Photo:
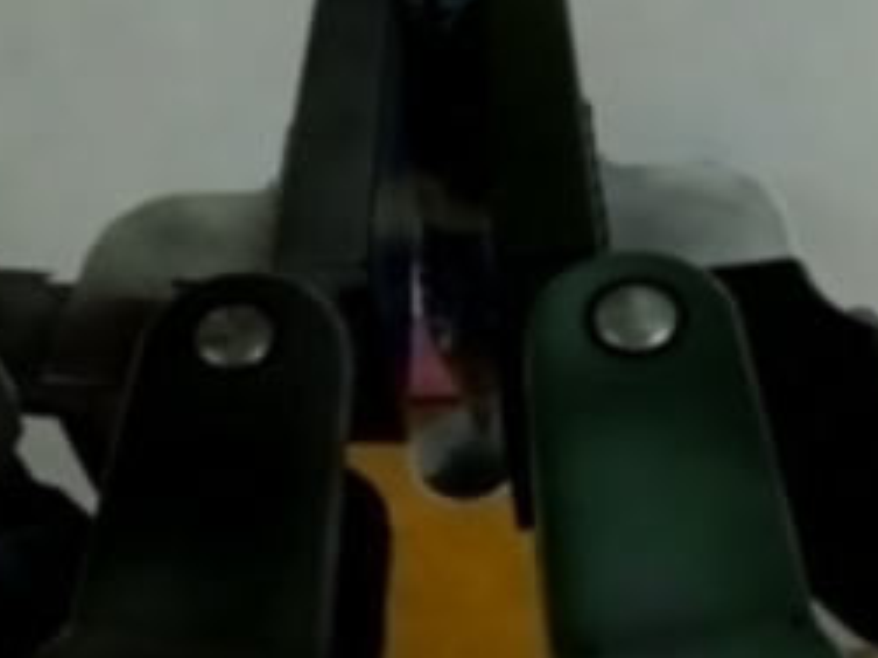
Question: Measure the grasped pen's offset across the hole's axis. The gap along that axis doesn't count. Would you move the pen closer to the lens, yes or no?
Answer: Yes
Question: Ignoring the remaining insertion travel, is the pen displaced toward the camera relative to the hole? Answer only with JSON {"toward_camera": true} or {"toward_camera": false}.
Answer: {"toward_camera": false}
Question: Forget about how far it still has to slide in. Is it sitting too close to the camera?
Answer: No
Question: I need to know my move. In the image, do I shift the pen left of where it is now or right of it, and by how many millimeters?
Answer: Left of it, 3.3 mm
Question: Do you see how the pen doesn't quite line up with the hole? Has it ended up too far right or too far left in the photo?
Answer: It's ended up too far right.
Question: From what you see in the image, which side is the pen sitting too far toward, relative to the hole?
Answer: The right
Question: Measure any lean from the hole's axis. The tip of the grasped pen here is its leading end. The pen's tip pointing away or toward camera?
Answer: away
